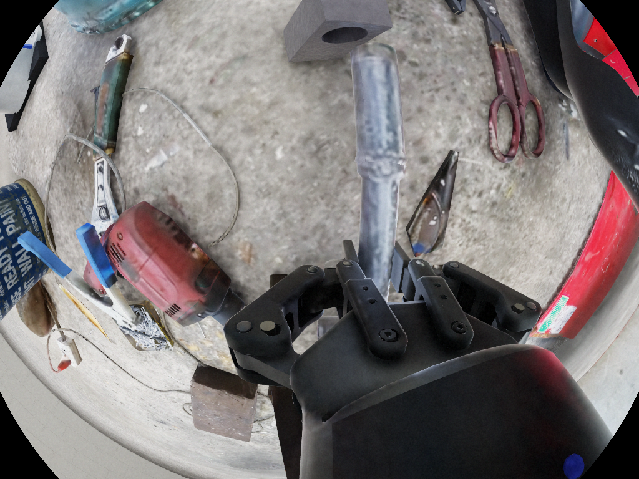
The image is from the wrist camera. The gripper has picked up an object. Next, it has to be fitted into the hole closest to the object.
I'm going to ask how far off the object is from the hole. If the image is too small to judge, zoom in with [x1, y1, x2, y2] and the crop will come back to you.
[240, 0, 470, 230]
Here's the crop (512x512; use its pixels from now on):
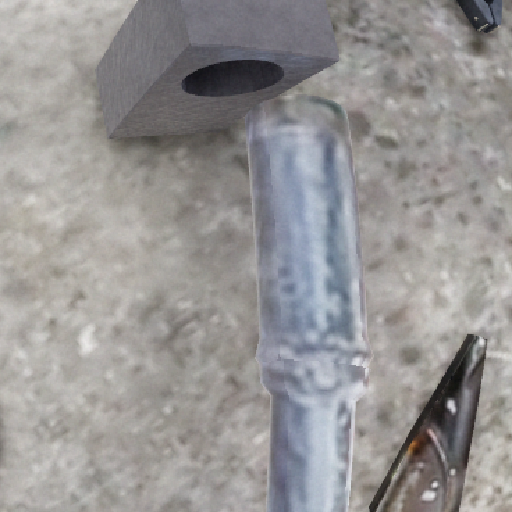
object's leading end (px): (296, 119)
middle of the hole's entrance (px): (232, 79)
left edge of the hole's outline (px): (181, 88)
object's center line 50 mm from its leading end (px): (311, 277)
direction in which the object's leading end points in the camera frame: [-0.05, -0.97, -0.24]
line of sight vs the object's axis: 61°
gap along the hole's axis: 16.2 mm
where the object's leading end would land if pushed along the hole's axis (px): (286, 71)
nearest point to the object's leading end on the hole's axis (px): (242, 126)
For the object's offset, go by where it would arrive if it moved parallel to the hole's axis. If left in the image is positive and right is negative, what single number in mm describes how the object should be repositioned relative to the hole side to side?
+15.6 mm
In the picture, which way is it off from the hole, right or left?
right
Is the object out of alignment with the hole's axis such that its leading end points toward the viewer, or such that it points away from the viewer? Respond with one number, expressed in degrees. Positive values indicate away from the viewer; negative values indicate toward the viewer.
13
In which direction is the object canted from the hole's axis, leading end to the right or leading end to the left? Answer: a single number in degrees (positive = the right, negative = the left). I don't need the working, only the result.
4
